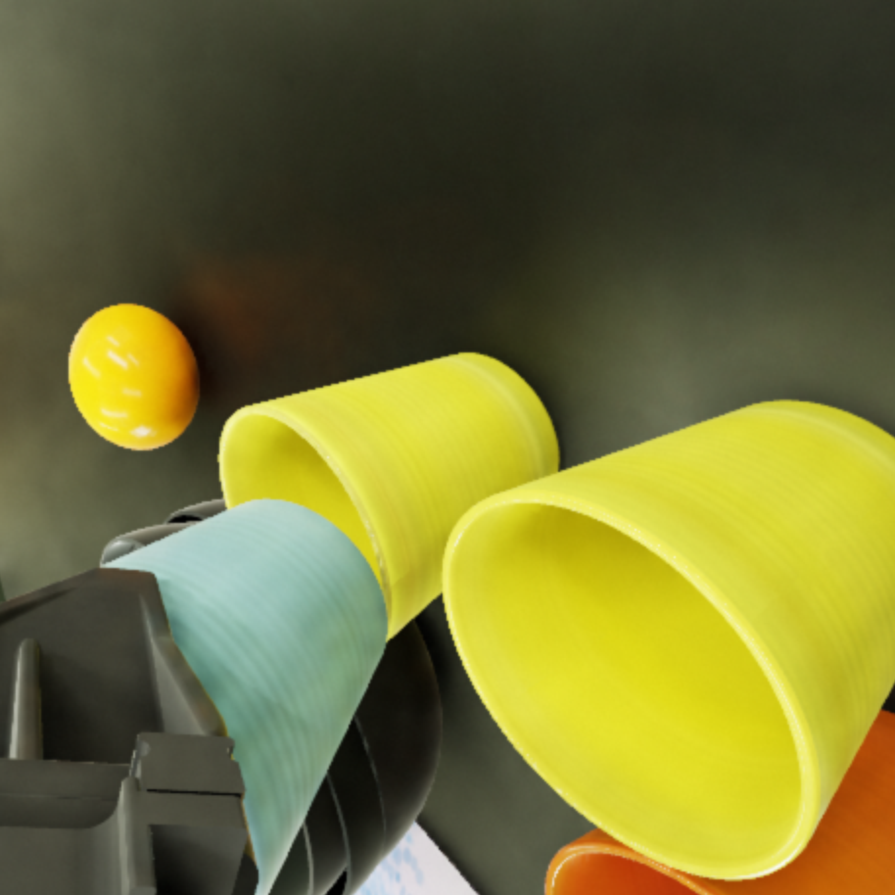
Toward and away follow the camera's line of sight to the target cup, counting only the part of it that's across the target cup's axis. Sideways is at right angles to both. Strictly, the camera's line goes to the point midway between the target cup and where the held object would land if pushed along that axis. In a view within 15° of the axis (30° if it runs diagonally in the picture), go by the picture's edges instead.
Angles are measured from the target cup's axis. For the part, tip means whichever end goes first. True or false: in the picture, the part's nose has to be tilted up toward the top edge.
False
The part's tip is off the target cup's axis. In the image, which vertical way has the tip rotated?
Up
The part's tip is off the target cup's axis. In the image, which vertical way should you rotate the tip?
Down
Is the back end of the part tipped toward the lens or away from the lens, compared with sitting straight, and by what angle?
Toward the lens, 22.4°
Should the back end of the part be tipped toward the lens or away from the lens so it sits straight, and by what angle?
Away from the lens, 22.4°
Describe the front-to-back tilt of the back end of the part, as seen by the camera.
Leaning toward the camera
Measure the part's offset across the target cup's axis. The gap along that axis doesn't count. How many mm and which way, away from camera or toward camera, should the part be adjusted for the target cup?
11 mm away from the camera.
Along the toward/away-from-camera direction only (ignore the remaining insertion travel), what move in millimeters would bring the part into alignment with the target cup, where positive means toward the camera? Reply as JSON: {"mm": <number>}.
{"mm": -11}
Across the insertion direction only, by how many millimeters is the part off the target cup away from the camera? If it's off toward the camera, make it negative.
-11 mm
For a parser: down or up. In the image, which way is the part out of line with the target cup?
down
